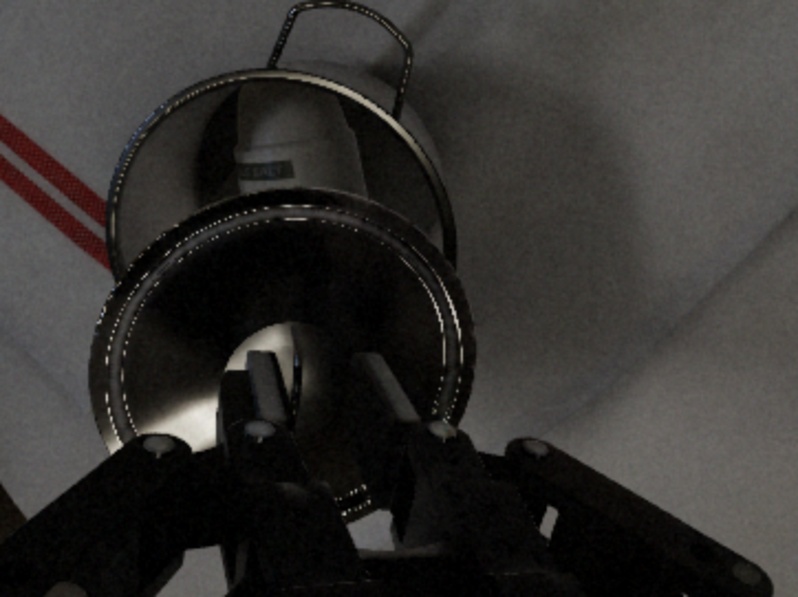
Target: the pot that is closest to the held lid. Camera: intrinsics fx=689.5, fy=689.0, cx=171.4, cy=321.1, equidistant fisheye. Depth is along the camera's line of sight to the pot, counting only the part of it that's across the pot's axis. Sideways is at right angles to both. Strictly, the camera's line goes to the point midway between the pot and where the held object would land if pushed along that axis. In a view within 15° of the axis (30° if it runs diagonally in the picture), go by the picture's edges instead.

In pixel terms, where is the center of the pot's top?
(270, 254)
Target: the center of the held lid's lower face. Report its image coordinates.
(287, 379)
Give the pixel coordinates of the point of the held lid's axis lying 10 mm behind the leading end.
(293, 398)
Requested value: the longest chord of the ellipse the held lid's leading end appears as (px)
337 px
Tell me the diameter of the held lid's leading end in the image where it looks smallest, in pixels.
298 px
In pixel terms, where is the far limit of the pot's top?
(205, 388)
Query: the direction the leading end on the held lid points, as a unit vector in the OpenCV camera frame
[0.02, -0.38, 0.92]
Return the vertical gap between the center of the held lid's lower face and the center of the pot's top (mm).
16.5 mm
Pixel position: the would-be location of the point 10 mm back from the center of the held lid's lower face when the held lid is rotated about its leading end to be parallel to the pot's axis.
(278, 400)
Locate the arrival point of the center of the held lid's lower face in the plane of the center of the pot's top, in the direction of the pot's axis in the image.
(300, 349)
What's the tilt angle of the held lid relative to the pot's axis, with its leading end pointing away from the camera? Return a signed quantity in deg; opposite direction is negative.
+12.5
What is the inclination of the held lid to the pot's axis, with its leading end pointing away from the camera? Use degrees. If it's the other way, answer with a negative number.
+12.5
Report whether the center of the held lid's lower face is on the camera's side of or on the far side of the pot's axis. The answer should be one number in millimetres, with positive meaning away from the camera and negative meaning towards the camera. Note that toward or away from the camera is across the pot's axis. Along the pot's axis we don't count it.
+21.2
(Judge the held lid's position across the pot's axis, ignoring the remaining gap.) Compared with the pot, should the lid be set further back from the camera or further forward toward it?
Further forward
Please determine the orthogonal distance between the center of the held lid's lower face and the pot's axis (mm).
28.3 mm
